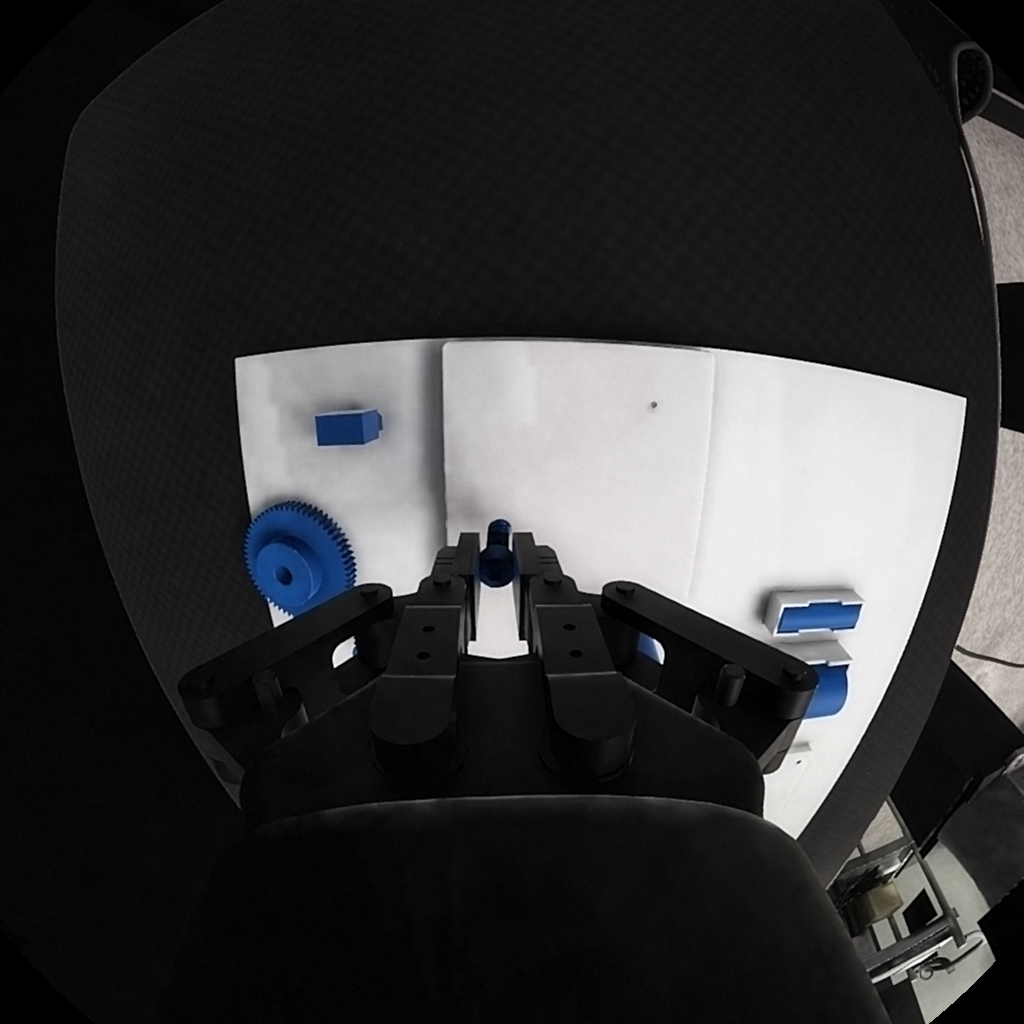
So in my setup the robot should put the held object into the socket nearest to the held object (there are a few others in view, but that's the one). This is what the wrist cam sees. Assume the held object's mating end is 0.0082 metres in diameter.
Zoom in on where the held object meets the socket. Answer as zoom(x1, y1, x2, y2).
zoom(450, 450, 570, 570)
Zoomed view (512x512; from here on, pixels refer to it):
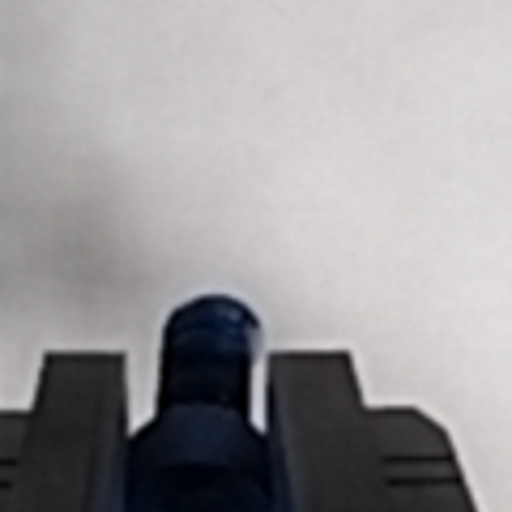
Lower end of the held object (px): (207, 334)
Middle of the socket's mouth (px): (215, 338)
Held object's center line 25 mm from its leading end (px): (197, 502)
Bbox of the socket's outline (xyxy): [169, 294, 262, 382]
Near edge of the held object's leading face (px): (222, 296)
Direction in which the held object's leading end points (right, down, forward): [0.01, -0.50, 0.86]
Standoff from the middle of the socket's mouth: 11.0 mm
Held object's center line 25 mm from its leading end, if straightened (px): (167, 444)
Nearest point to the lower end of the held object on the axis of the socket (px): (201, 380)
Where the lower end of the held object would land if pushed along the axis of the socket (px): (221, 294)
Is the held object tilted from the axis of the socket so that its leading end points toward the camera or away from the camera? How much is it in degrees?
Toward, 10°
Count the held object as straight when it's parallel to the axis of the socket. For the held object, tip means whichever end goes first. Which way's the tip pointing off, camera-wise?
Toward the camera.
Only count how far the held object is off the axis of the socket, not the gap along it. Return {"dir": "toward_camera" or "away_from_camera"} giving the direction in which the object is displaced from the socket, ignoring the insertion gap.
{"dir": "toward_camera"}
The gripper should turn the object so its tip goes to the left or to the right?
So the tip goes to the right.
